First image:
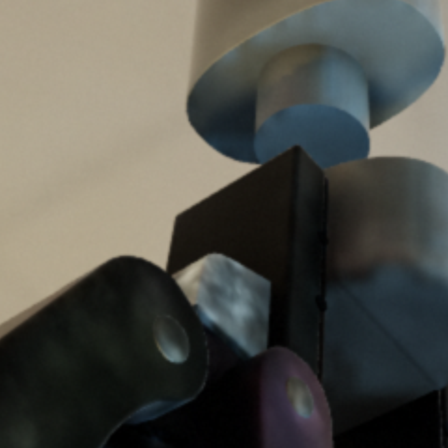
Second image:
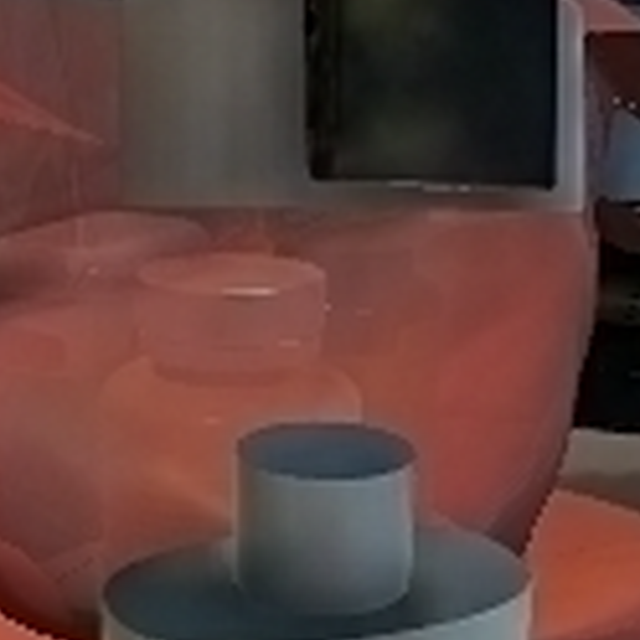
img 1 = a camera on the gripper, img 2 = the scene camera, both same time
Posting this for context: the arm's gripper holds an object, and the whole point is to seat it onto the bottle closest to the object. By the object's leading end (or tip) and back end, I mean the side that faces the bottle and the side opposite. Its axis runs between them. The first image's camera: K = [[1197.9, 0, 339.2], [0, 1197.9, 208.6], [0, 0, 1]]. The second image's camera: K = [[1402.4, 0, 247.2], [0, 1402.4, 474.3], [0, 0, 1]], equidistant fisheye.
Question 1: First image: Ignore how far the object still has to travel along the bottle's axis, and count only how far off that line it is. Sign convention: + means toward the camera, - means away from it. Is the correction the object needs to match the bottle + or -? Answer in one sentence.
The correction is -.
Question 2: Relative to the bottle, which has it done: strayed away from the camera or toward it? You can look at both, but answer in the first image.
toward
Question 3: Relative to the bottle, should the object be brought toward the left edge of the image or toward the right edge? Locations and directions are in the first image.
It should be brought toward the left edge.
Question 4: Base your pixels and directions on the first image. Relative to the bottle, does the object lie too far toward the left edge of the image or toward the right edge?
It lies too far toward the right edge.
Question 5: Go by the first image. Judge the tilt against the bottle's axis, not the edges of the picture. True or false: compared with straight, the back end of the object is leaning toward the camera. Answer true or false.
true
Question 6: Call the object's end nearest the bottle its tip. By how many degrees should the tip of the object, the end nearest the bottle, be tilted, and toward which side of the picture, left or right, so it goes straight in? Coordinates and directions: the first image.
3° to the left
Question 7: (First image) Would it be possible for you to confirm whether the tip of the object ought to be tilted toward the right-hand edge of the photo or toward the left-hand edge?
It ought to be tilted toward the left-hand edge.
